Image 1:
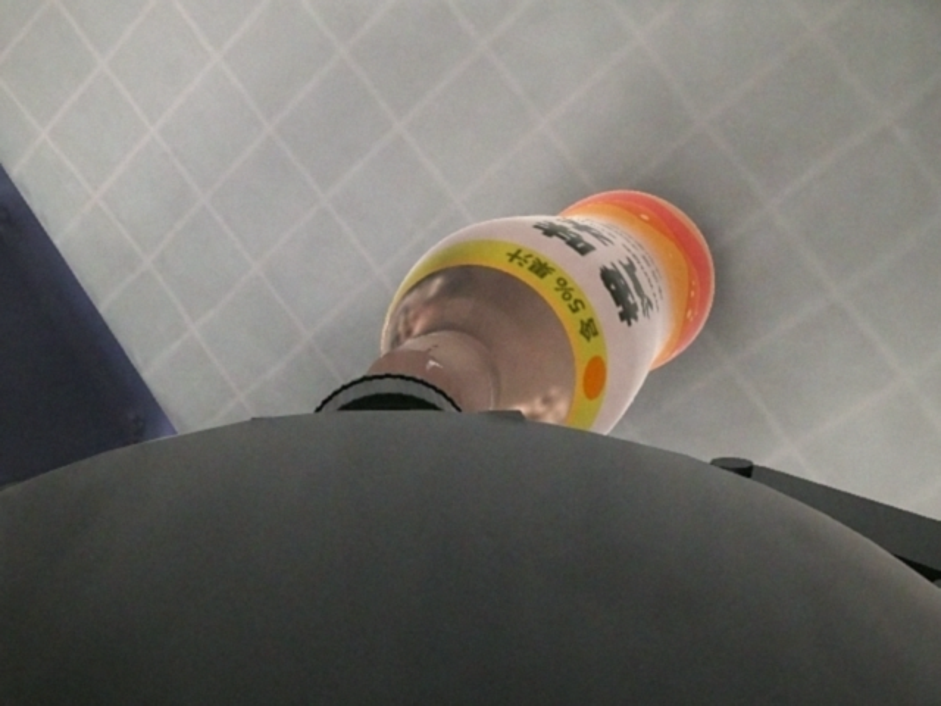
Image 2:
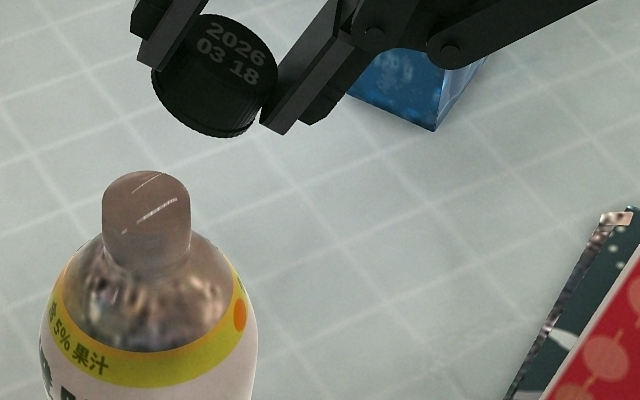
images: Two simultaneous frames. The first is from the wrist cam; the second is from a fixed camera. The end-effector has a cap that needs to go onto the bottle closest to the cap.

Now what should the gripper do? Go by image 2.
Swing the cap's back end 27.4° left, pivoting on its leading end. Move the cap 16 mm left. Then push it straight on.
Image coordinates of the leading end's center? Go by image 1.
[388, 459]
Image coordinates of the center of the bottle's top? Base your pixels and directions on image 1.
[412, 405]
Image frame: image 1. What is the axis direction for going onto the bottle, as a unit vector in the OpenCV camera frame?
[0.38, -0.22, 0.90]
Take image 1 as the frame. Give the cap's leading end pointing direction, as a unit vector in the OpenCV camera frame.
[-0.08, -0.14, 0.99]
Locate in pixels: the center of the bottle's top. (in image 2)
[146, 202]
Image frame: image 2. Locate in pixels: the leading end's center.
[202, 94]
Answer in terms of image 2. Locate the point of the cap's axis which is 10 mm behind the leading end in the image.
[219, 69]
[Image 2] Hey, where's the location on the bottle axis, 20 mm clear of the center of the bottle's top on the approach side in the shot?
[144, 151]
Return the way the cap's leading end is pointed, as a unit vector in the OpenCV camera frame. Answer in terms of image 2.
[-0.51, 0.61, 0.61]
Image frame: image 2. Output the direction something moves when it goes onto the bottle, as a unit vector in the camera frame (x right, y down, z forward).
[-0.05, 0.68, 0.73]
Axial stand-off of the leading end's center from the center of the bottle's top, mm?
41 mm
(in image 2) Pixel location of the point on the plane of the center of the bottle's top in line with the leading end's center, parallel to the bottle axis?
[201, 201]
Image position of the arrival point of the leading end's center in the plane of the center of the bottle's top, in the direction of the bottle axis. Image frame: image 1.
[479, 398]
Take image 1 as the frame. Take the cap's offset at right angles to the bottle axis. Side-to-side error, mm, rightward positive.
15 mm
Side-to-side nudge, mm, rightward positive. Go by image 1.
-15 mm
